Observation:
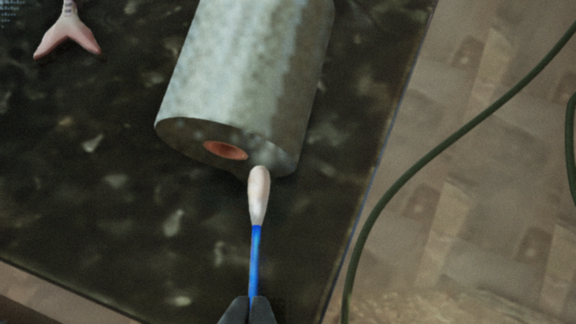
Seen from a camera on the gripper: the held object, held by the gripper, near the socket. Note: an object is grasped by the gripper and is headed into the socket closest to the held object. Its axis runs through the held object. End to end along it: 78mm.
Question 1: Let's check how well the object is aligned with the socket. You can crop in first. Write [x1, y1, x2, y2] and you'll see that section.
[160, 130, 320, 290]
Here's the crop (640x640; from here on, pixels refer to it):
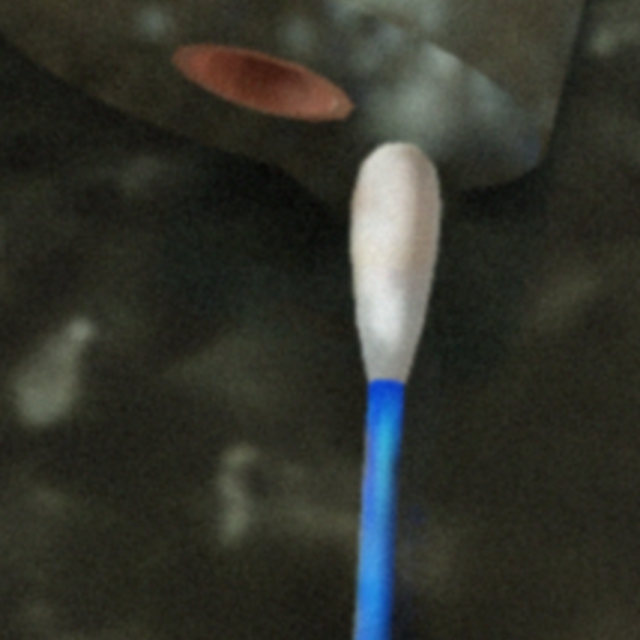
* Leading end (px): [399, 146]
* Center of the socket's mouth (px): [263, 83]
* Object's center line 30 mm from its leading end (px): [375, 599]
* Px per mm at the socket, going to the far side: 4.6
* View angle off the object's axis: 67°
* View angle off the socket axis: 72°
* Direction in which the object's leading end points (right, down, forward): [0.02, -0.92, 0.40]

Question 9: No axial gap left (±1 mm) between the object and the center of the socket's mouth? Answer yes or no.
Yes
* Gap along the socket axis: 0.7 mm
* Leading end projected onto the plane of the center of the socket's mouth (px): [402, 136]
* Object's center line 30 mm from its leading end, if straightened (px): [275, 589]

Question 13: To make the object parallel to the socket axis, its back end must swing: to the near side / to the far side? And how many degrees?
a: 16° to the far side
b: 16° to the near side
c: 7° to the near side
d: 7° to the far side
d

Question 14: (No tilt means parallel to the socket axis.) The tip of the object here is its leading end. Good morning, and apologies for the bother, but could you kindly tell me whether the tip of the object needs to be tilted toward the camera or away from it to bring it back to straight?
Toward

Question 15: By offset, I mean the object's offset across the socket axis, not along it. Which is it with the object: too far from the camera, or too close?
Too far from the camera, 2.4 mm.

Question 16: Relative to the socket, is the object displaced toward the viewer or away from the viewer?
Away from the viewer

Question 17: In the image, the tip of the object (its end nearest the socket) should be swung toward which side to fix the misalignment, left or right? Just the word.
right

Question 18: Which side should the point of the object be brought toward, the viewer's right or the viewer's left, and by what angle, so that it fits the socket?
The viewer's right, 11°
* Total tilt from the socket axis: 13°
